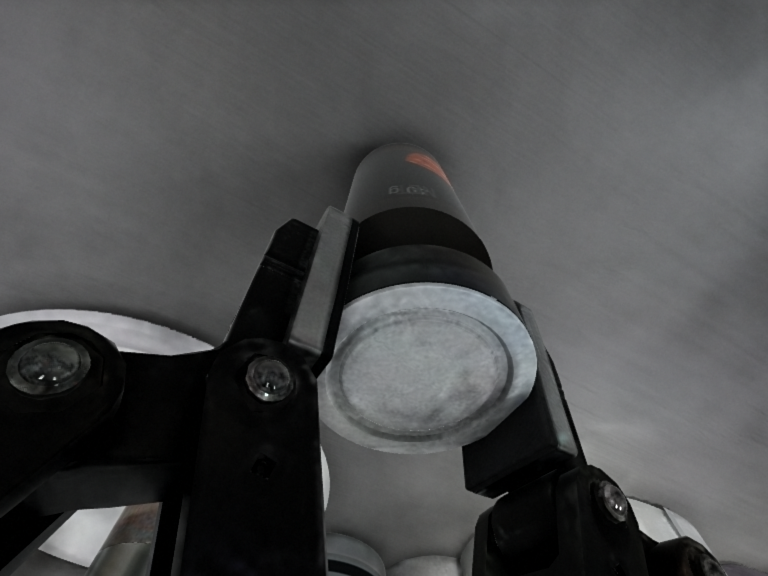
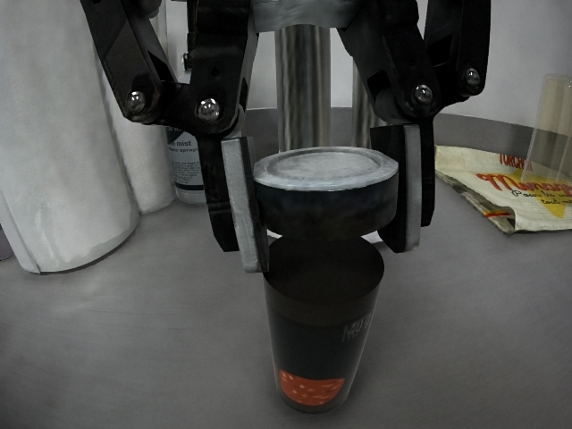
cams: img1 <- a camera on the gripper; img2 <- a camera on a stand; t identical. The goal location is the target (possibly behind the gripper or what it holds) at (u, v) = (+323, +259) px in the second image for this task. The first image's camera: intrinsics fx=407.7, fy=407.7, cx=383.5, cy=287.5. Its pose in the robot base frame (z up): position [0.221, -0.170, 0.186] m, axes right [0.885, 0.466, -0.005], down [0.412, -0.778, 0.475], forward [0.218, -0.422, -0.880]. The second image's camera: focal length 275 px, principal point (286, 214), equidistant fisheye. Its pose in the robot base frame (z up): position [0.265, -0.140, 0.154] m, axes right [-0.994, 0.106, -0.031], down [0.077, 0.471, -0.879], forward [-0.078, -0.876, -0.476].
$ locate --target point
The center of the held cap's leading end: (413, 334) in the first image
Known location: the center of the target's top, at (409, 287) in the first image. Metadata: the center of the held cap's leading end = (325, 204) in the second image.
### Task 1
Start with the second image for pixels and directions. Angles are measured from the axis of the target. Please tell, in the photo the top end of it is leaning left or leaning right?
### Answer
left
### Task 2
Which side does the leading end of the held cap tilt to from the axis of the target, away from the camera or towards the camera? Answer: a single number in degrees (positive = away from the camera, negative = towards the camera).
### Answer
-3
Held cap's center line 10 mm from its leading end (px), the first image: (417, 371)
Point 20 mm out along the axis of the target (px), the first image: (414, 335)
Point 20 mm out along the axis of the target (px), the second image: (325, 204)
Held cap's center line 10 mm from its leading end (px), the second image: (324, 171)
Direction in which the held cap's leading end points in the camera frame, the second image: [0.09, 0.90, 0.42]
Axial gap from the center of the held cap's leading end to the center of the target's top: 19.6 mm
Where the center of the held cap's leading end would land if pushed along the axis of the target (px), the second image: (323, 259)
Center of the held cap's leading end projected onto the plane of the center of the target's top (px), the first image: (408, 288)
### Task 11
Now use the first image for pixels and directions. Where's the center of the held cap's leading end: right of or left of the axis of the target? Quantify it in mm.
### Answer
0.2 mm left
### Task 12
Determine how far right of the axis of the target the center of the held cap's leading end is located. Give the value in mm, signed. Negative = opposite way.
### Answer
-0.2
